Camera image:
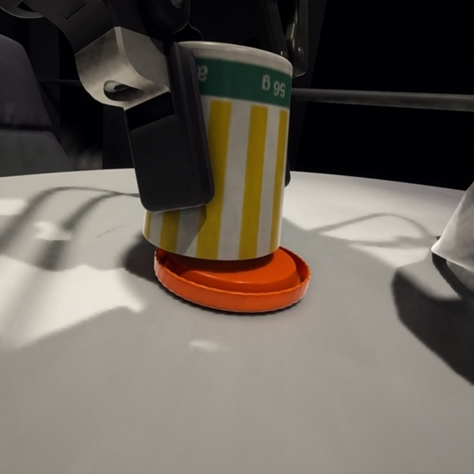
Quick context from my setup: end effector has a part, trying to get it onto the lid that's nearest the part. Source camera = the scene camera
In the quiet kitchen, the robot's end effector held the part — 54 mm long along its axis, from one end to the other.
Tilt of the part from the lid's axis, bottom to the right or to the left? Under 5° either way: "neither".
neither

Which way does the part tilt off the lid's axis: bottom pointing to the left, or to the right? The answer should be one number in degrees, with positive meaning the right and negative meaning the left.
+1

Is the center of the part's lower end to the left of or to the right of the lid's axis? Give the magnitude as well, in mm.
left, 8.1 mm

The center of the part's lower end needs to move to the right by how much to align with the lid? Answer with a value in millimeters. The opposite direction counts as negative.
+8.1

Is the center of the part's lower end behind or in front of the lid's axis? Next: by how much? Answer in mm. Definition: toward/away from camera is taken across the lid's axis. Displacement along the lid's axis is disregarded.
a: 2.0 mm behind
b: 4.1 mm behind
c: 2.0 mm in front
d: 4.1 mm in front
b

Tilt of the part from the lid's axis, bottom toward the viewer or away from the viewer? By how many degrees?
0°
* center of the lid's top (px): (234,253)
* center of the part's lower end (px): (212,233)
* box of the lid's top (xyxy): [170, 232, 296, 282]
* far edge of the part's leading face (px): (216,216)
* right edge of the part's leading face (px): (279,240)
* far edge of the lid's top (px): (234,234)
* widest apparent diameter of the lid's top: 126 px
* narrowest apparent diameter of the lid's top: 46 px
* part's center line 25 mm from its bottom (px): (219,159)
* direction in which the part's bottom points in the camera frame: [-0.11, 0.94, 0.32]
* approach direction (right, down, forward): [-0.13, 0.94, 0.31]
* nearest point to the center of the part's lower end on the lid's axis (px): (236,240)
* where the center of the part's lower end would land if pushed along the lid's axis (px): (211,246)
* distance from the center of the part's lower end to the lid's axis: 9.1 mm
